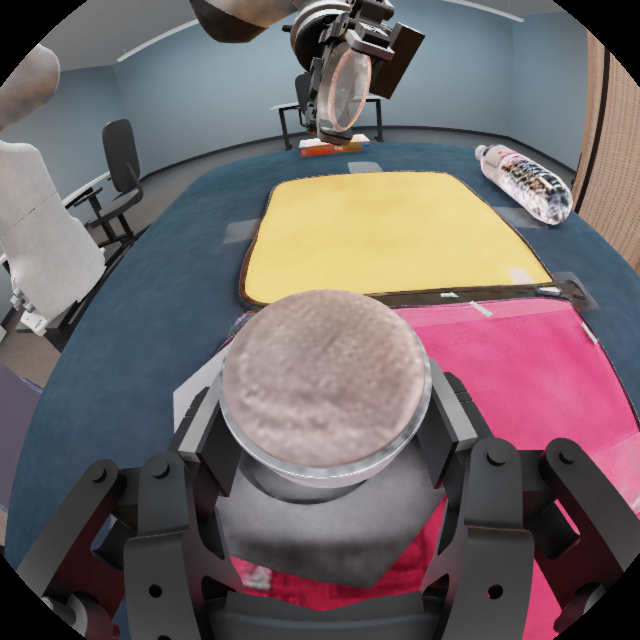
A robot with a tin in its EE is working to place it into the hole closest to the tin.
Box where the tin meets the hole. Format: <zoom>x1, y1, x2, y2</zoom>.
<zoom>140, 250, 510, 620</zoom>
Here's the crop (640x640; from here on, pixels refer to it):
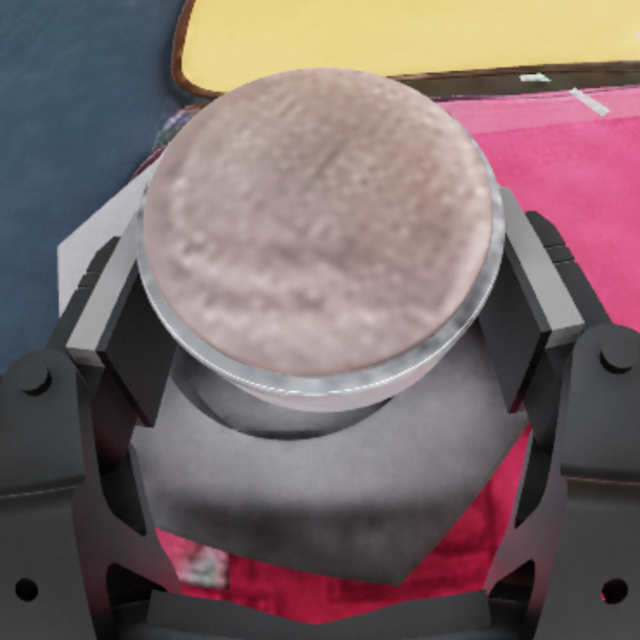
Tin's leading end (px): [324, 264]
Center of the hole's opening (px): [288, 296]
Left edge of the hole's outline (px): [155, 336]
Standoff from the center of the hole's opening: 12 mm
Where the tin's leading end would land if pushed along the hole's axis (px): [329, 286]
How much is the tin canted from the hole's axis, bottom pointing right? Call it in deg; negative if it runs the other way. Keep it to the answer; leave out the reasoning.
-2
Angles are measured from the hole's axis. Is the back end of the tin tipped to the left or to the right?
right
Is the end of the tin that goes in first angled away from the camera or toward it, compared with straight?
away
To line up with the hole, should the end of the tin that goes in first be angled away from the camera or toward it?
toward
